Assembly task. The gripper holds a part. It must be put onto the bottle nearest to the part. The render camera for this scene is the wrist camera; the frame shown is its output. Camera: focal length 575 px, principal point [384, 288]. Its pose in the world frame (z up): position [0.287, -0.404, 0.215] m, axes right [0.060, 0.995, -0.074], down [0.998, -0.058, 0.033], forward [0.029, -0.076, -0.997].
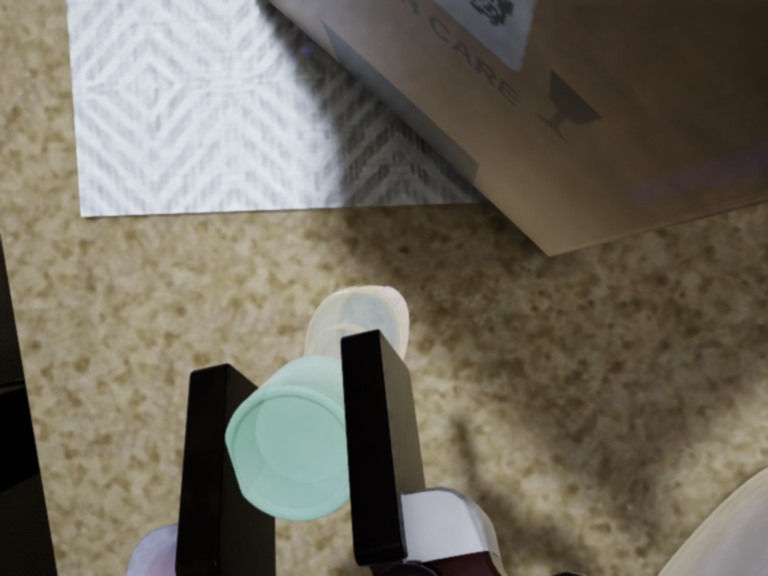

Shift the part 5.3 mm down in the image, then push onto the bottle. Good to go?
No. That move goes the wrong way. Swing the part's back end 3 degrees right and 7 degrees up in the image, pivoting on its leading end. Shift the part 5.3 mm up in the image. Then slide it straight on.
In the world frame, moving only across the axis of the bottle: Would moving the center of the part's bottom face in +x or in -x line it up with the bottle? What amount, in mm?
5.3 mm -x
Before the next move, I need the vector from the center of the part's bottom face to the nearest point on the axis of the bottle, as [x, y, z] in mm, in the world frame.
[-5.3, 0.8, 0.0]
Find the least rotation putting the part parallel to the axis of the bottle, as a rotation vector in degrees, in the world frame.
[-4, -7, 0]
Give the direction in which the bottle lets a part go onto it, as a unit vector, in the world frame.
[0.00, 0.00, -1.00]
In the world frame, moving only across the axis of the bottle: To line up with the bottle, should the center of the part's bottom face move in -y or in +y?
+y
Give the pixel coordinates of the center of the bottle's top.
[339, 367]
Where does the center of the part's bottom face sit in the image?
[320, 412]
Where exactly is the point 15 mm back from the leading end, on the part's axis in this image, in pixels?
[300, 442]
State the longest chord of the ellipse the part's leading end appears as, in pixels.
119
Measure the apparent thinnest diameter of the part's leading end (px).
110
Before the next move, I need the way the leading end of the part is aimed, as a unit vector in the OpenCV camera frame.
[0.13, -0.16, 0.98]
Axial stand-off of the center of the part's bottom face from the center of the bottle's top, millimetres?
Can't tell exactly when looking along the axis: roughly 20 to 35 mm. A look from the side would settle it.
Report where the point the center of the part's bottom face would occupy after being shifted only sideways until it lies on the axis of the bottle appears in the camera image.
[322, 386]
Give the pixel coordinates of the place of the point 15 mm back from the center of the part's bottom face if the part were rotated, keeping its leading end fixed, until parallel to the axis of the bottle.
[305, 432]
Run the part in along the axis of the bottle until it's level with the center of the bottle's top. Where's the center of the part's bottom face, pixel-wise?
[337, 388]
